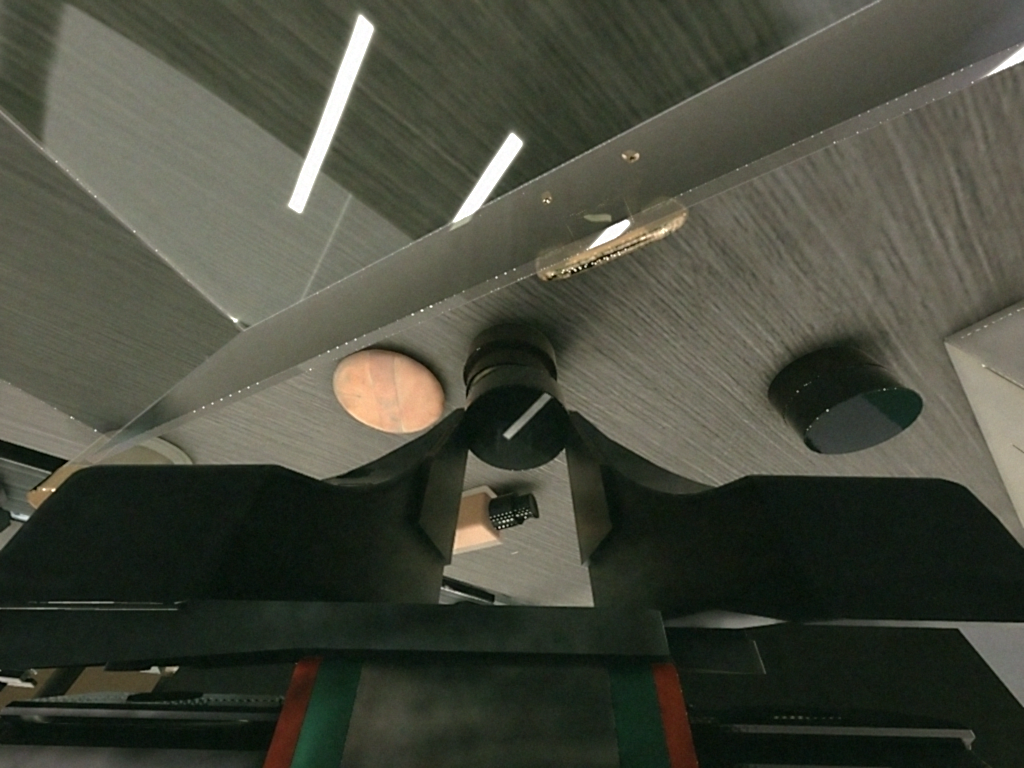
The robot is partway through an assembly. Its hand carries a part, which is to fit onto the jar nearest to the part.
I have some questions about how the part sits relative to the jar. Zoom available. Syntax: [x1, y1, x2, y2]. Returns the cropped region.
[450, 320, 620, 490]
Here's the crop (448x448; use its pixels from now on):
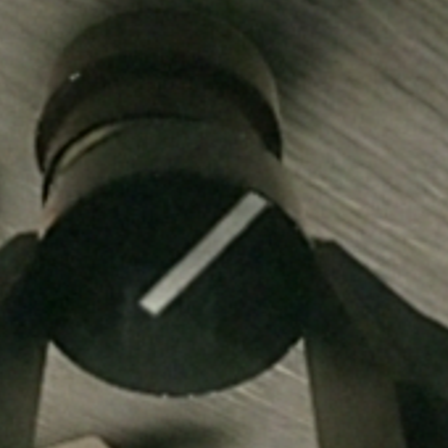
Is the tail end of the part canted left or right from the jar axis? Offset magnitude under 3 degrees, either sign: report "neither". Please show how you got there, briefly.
Leading end at x=174, y=235
10 mm back along its center line: x=174, y=272
If it were straight, that would be at x=173, y=279
The difference has a component of 0.4 px right
At about 6.2 px/mm, that's 0.4 / 6.2 = 0.1 mm
Its tail end leans asin(0.1 / 10) = 1° that way, so its leading end points left
Final answer: neither
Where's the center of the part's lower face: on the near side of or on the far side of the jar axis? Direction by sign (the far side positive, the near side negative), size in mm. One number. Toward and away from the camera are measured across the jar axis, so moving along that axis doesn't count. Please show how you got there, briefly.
Leading end at x=174, y=235, jar at x=156, y=204
Gap along the axis ≈ 4.6 mm
Pushed straight on, it lands at x=175, y=217
Its miss has a component of 11.7 px to the far side
Scale that way ≈ 4.22 px/mm
Offset = 11.7 / 4.22 = 2.8 mm
Final answer: 2.8
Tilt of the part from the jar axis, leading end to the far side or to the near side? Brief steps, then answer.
If it were straight, the part would be seen about 45° from end-on
It's seen about 35° from end-on
Its tail end leans 45 - 35 = 10° to the near side, so its leading end points to the far side
Final answer: far side
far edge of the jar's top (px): x=154, y=283
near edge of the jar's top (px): x=158, y=110
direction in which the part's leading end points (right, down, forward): [0.02, -0.52, 0.86]
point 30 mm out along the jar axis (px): x=149, y=343
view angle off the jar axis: 43 degrees
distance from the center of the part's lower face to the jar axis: 4.3 mm
